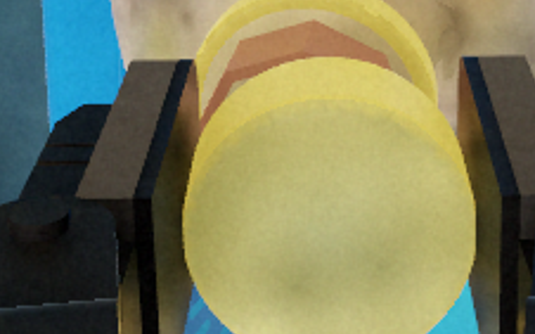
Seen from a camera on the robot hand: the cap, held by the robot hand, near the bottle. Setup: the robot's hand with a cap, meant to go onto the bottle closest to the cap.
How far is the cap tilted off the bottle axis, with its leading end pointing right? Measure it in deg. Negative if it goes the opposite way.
-6.5
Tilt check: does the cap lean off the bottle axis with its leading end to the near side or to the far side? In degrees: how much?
4.3° to the far side
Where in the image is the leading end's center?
(327,181)
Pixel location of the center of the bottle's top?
(296,151)
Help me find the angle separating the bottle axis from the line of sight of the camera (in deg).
26.6
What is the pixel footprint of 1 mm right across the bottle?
9.0
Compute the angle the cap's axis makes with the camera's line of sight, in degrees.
24.2
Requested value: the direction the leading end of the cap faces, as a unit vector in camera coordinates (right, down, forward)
[0.03, -0.27, 0.96]
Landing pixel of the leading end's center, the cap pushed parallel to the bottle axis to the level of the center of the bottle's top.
(333,158)
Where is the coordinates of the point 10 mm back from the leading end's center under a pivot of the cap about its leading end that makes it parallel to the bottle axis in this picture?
(316,226)
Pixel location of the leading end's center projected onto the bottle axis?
(289,174)
